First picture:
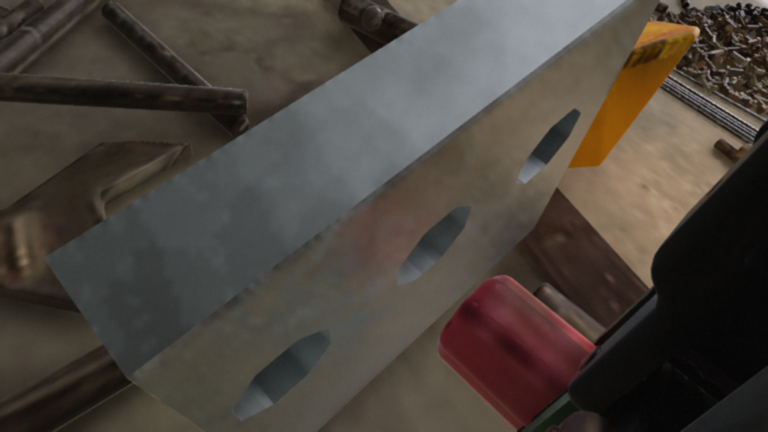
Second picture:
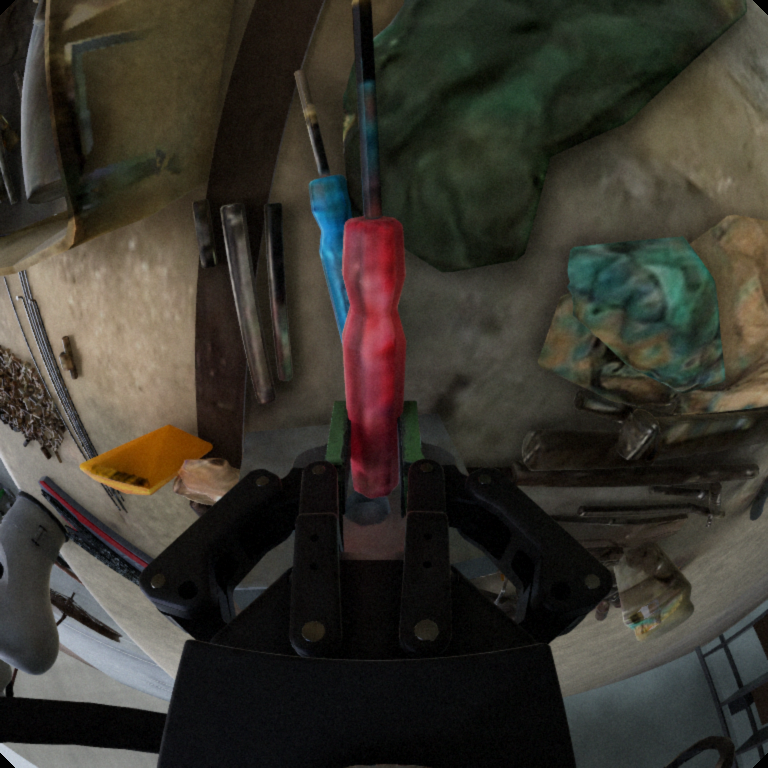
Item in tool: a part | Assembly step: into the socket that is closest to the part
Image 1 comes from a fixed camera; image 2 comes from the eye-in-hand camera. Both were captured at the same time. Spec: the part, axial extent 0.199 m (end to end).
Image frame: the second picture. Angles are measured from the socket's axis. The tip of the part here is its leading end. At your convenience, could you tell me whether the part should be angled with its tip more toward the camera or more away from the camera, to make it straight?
Toward
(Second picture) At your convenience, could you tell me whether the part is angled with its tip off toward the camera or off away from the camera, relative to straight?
Away
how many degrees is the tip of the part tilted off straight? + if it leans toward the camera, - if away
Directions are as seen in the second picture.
-3.1°
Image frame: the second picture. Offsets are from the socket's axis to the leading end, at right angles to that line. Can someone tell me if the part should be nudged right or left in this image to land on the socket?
It should be nudged left.
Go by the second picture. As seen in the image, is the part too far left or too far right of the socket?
Too far right
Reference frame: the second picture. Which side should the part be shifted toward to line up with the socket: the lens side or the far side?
the lens side
